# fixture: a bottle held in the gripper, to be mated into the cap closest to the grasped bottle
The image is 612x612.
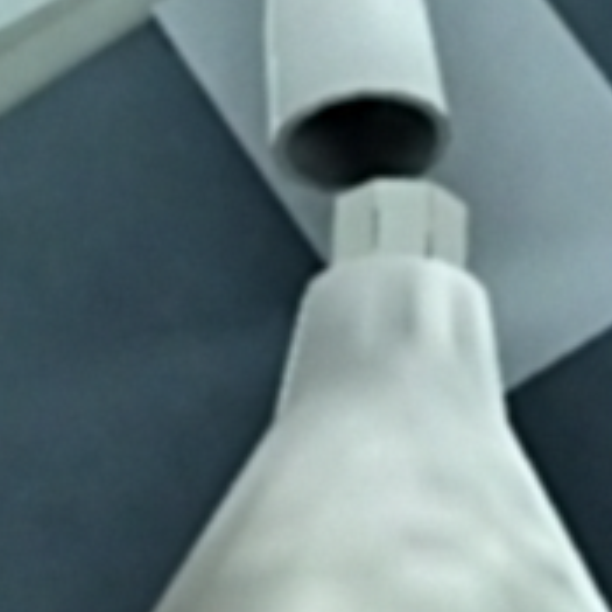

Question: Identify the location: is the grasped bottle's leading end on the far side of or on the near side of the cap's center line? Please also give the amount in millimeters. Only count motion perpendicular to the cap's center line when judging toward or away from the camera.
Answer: Far side, 0.7 mm

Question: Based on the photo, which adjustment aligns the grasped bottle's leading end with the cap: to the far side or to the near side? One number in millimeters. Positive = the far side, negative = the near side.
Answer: -0.7

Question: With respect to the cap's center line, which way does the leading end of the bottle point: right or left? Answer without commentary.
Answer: Right
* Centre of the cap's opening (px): (361, 143)
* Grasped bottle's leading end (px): (399, 216)
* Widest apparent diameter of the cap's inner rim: 154 px
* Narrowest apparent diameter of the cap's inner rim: 87 px
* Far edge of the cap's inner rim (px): (367, 185)
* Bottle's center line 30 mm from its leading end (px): (387, 528)
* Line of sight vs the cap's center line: 56°
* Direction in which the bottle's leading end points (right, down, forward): [0.05, -0.91, 0.41]
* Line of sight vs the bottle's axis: 57°
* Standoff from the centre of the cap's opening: 7.4 mm
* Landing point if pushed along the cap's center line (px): (390, 144)
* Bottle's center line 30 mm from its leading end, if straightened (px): (441, 527)
